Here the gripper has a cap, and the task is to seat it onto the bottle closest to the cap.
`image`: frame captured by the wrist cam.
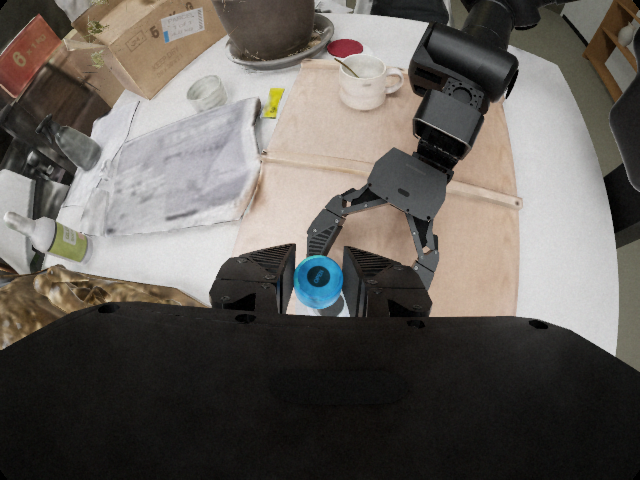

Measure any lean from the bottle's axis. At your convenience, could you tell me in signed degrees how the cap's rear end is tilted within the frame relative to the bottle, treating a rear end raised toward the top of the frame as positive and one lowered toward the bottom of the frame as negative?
+14.0°
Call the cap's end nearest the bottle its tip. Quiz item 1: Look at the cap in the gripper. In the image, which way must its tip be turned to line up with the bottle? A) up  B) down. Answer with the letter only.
A
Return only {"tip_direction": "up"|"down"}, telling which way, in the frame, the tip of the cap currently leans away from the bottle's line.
{"tip_direction": "down"}
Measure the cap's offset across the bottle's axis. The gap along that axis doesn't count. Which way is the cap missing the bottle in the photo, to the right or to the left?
It's missing it to the left.
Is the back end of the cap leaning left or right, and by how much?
Right, 7.8°
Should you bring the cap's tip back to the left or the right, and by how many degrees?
The right, 7.8°
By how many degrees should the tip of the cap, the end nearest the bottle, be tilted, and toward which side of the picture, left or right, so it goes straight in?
7.8° to the right
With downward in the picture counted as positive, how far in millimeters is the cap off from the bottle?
-10.1 mm
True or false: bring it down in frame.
True
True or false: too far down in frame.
False
